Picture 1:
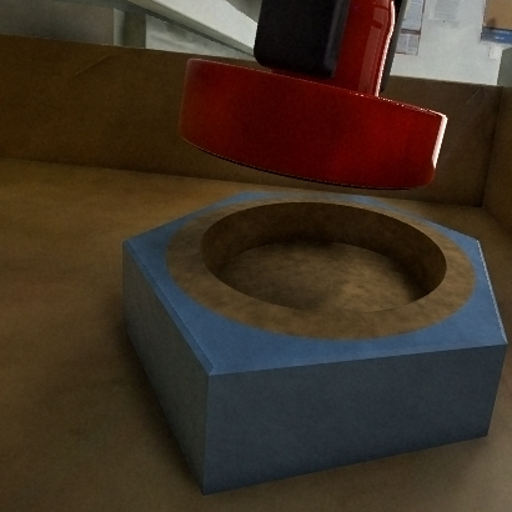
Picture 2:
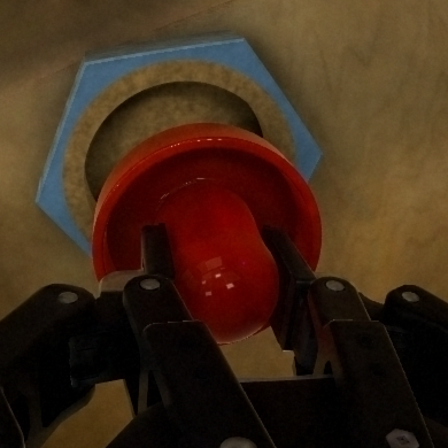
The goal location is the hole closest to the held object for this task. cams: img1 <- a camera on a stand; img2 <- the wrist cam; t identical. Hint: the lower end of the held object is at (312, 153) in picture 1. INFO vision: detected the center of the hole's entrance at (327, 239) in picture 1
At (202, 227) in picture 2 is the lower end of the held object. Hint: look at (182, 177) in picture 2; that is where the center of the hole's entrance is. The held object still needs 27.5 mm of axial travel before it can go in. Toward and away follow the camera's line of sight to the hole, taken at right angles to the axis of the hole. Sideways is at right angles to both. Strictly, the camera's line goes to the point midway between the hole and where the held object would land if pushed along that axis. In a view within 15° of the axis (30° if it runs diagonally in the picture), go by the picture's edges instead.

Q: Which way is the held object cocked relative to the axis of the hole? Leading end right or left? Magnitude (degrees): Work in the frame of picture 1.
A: 5° left
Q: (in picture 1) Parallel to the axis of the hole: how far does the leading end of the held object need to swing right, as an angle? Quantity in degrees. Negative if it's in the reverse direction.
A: 5
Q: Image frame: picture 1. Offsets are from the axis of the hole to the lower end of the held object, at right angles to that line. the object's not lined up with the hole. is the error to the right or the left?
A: to the left
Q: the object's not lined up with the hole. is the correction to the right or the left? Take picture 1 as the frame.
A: to the right
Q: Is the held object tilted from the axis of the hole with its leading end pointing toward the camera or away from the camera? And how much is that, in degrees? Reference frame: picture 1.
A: 0°
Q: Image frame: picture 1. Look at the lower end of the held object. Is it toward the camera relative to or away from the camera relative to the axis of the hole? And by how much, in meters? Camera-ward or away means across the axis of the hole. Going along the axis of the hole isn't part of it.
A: 0.001 m away
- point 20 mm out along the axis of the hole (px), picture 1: (334, 179)
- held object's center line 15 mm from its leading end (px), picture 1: (321, 105)
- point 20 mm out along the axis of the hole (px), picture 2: (191, 199)
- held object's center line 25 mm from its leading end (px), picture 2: (213, 260)
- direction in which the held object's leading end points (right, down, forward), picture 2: [-0.03, -0.39, 0.92]
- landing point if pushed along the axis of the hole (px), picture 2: (189, 194)
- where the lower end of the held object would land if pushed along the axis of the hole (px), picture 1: (303, 236)
